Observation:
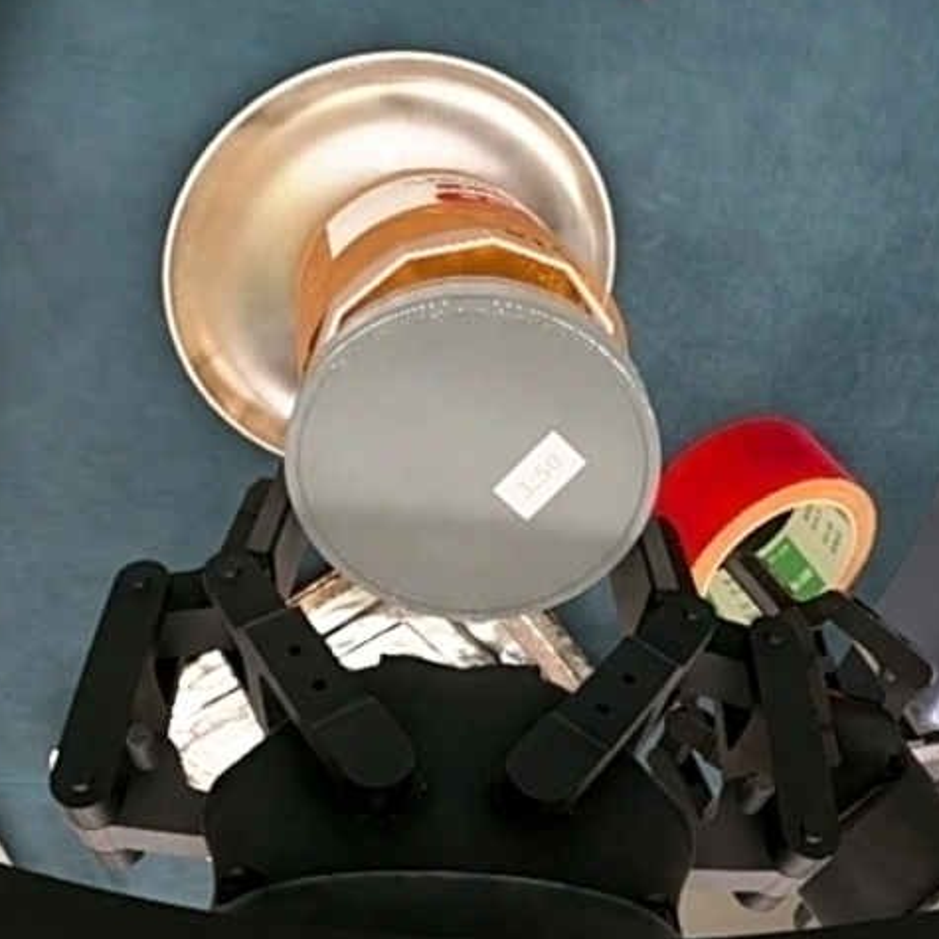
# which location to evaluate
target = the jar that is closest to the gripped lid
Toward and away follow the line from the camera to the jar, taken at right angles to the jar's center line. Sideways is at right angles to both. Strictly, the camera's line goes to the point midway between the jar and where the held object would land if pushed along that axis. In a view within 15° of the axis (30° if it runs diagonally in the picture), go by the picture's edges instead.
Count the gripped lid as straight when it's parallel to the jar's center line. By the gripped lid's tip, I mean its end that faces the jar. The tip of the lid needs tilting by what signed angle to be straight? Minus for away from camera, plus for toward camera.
+10°

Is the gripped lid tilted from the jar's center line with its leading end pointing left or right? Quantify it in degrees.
12° right

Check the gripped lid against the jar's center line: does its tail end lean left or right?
left

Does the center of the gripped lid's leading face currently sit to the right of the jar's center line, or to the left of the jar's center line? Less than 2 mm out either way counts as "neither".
left

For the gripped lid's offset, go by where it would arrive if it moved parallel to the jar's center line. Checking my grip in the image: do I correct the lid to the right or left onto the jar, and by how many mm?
Right, 5 mm

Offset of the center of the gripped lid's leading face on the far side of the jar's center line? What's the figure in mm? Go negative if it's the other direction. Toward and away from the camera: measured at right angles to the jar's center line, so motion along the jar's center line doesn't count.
6

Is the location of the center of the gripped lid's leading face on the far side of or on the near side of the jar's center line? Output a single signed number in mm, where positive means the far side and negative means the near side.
6

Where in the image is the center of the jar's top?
[469, 390]

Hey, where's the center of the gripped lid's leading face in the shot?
[472, 451]

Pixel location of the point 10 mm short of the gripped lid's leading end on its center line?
[471, 473]

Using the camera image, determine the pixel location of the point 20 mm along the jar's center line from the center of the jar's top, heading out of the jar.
[490, 433]

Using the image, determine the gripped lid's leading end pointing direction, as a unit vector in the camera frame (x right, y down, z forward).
[0.01, -0.56, 0.83]

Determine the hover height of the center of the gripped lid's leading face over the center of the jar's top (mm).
15

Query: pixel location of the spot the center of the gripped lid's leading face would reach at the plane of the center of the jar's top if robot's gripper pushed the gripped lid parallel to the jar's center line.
[458, 418]

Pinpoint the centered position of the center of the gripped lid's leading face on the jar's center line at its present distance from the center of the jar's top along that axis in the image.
[485, 421]
